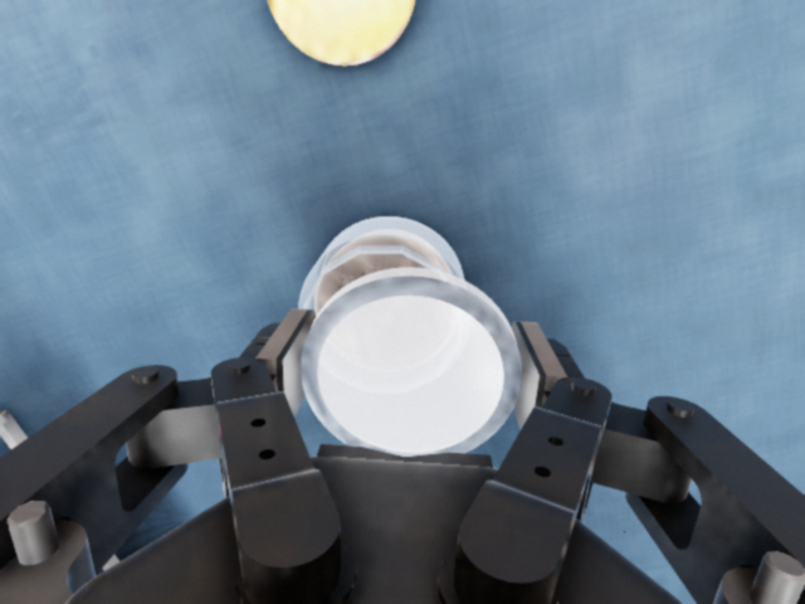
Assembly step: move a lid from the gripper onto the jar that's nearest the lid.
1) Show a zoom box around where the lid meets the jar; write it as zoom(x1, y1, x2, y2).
zoom(210, 140, 630, 560)
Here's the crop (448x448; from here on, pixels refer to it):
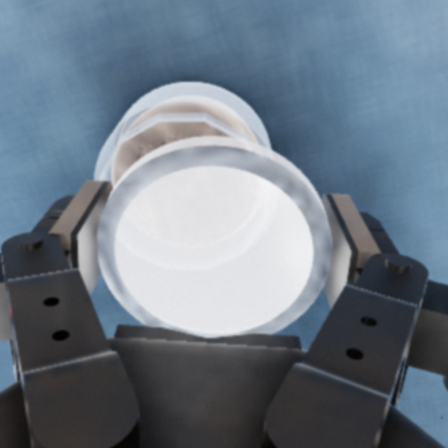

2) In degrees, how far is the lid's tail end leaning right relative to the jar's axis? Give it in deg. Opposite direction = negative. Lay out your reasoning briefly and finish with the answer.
Leading end at x=214, y=241
10 mm back along its center line: x=212, y=262
If it were straight, that would be at x=212, y=261
The difference has a component of 0.0 px left
At about 3.92 px/mm, that's 0.0 / 3.92 = 0.0 mm
Its tail end leans asin(0.0 / 10) = 0° that way
So: 0

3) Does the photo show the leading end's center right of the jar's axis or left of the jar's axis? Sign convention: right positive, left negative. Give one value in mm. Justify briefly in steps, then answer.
Leading end at x=214, y=241, jar at x=184, y=198
Gap along the axis ≈ 26.4 mm
Pushed straight on, it lands at x=216, y=199
Its miss has a component of 32.2 px right
Scale that way ≈ 3.14 px/mm
Offset = 32.2 / 3.14 = 10.3 mm
So: 10.3

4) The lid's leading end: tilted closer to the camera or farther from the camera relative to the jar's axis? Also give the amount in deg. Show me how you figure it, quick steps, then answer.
If it were straight, the lid would be seen about 30° from end-on
It's seen about 32° from end-on
Its tail end leans 32 - 30 = 2° farther from the camera, so its leading end points closer to the camera
So: Closer, 2°
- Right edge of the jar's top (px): x=270, y=209
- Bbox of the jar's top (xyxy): [98, 116, 269, 270]
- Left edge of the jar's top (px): x=98, y=187
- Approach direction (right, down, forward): [0.05, -0.39, 0.92]
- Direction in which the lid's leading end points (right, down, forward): [0.05, -0.42, 0.91]
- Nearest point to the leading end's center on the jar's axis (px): x=176, y=239
